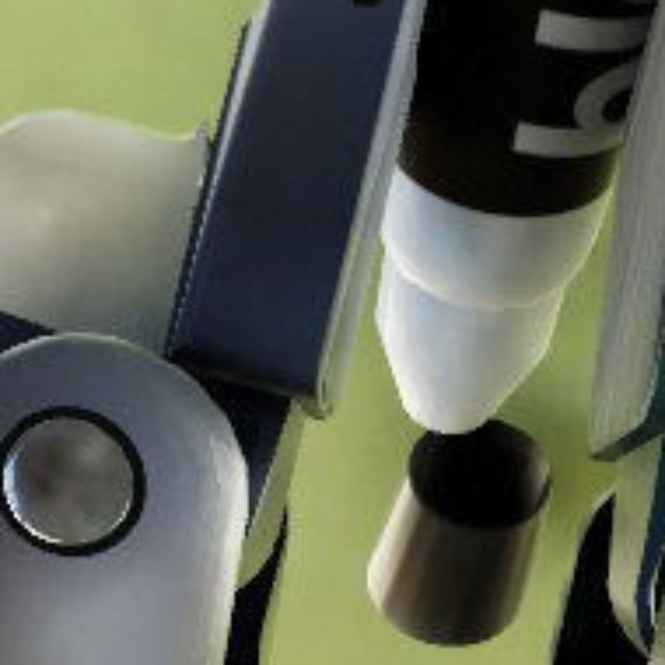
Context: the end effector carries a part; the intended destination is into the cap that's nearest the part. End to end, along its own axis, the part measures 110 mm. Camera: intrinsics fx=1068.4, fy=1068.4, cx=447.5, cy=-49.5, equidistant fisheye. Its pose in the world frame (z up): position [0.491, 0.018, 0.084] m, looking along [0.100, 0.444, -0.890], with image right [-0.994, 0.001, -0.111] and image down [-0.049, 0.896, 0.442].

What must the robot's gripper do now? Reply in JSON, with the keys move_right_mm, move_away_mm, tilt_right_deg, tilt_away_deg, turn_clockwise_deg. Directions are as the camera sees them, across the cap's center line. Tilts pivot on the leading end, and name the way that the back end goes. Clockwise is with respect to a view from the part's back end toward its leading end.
{"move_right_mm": 4.9, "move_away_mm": 6.4, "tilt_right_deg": 1, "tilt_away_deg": -1, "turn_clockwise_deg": 0}
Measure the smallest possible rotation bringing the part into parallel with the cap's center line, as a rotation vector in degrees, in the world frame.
[-1, 0, -1]
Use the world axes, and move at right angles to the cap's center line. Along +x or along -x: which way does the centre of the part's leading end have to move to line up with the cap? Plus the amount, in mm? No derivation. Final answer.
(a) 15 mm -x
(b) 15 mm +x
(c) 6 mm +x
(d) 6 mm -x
d
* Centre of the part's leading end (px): [447, 398]
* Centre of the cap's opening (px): [481, 472]
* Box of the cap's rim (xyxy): [410, 418, 550, 530]
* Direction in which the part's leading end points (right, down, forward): [-0.14, 0.90, 0.42]
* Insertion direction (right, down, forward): [-0.15, 0.88, 0.44]
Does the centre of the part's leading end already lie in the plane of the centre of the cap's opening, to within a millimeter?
No
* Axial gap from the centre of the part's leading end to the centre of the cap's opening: 18 mm
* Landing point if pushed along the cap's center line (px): [420, 507]
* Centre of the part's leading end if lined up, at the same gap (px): [514, 362]
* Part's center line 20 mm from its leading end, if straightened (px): [487, 234]
